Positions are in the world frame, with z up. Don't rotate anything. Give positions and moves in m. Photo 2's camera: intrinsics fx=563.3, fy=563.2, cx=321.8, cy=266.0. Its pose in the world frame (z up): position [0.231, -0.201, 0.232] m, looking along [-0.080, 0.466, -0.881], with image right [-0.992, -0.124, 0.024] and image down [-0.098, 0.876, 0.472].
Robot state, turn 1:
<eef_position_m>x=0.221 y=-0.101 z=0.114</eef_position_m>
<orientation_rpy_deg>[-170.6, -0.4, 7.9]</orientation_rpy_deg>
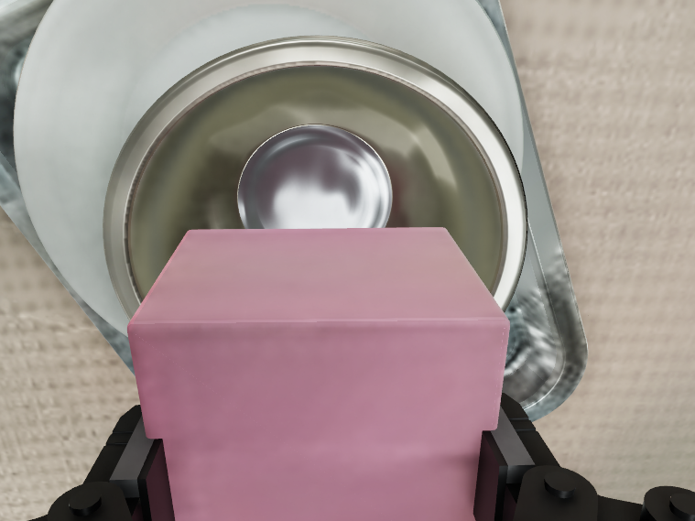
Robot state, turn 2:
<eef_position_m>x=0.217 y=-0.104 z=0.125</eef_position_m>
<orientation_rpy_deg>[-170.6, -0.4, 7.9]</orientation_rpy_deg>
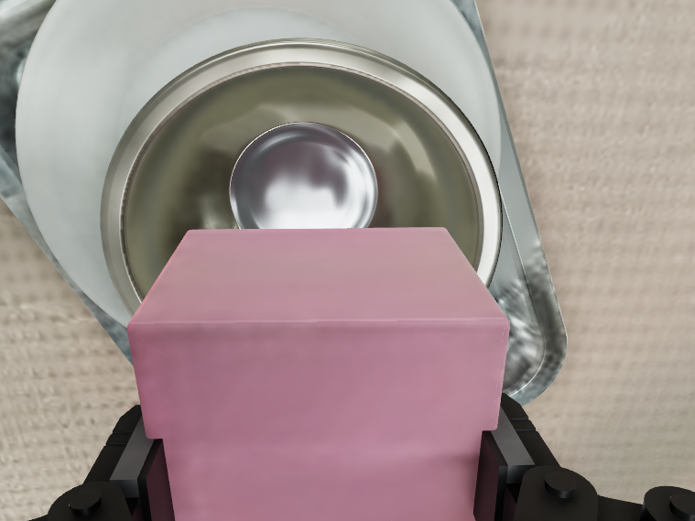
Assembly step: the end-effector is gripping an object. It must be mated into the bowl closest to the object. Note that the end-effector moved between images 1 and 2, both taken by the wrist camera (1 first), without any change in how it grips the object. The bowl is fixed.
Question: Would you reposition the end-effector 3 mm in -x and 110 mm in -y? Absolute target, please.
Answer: x=0.214 y=-0.214 z=0.125
